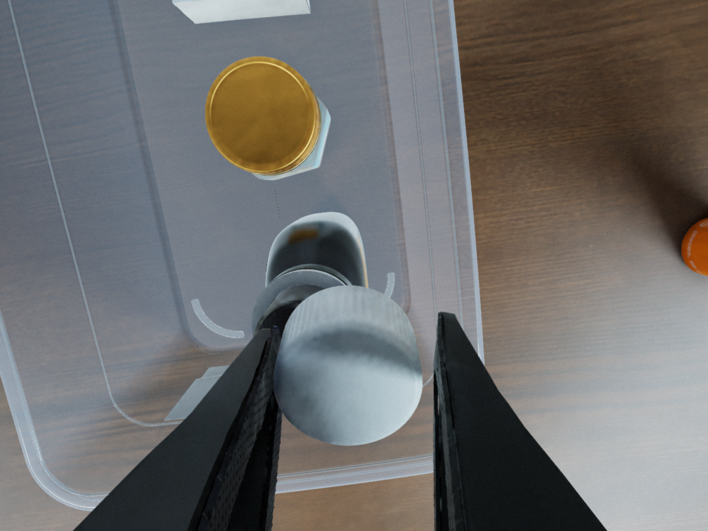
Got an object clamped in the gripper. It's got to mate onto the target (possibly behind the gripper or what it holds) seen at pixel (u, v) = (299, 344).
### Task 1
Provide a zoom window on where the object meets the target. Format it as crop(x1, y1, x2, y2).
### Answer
crop(130, 110, 500, 480)
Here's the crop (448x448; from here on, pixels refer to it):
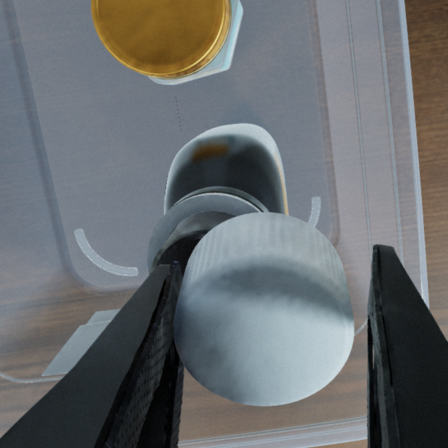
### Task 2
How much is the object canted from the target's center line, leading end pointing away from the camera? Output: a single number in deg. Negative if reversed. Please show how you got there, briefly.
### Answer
Leading end at (264, 284)
10 mm back along its center line: (264, 315)
If it were straight, that would be at (263, 304)
The difference has a component of 11.4 px further from the camera
At about 5.57 px/mm, that's 11.4 / 5.57 = 2.0 mm
Its rear end leans asin(2.0 / 10) = 12° that way, so its leading end points nearer to the camera
Answer: -12
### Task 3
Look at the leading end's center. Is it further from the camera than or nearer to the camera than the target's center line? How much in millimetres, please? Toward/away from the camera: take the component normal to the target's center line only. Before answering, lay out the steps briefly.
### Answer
Leading end at (264, 284), target at (205, 283)
Gap along the axis ≈ 4.0 mm
Pushed straight on, it lands at (265, 277)
Its miss has a component of 20.0 px nearer to the camera
Scale that way ≈ 4.9 px/mm
Offset = 20.0 / 4.9 = 4.1 mm
Answer: Nearer, 4.1 mm
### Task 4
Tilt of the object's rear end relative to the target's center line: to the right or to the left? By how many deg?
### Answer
Right, 4 deg
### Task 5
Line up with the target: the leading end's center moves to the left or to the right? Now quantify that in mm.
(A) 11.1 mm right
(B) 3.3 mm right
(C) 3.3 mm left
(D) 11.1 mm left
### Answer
D
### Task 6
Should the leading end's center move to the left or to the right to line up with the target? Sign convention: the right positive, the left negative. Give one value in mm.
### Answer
-11.1
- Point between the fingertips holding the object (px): (268, 293)
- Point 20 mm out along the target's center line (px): (188, 325)
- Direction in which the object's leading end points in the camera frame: [0.00, -0.38, 0.93]
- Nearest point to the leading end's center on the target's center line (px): (202, 290)
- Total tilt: 12 deg
